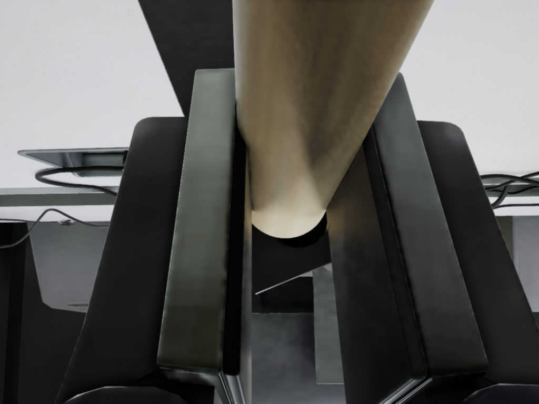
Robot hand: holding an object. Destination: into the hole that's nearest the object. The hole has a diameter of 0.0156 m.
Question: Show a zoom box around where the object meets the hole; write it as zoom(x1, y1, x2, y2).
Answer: zoom(120, 10, 440, 330)
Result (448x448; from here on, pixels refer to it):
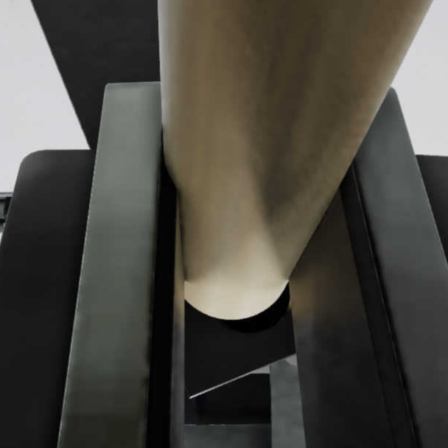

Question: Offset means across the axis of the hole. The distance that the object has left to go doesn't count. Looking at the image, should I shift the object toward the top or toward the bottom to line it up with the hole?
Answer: Shift it toward the bottom of the image.

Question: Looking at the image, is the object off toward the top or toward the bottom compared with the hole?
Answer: It's off toward the top of the image.

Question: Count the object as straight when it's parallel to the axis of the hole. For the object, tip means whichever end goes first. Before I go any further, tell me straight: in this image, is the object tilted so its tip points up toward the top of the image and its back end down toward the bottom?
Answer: No

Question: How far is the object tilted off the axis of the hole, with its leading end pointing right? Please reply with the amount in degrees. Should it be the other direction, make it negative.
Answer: -6

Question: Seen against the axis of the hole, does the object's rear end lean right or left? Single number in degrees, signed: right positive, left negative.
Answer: +6
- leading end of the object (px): (230, 260)
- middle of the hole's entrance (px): (247, 283)
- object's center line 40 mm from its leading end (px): (273, 67)
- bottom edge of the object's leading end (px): (231, 319)
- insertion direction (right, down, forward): [0.08, 0.11, 0.99]

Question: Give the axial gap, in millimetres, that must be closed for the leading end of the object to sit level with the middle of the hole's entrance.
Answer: Hard to tell from nearly end-on: probably 21 to 32 mm. A look from the side would help.
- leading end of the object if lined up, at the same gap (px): (243, 267)
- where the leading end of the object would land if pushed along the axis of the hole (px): (237, 277)
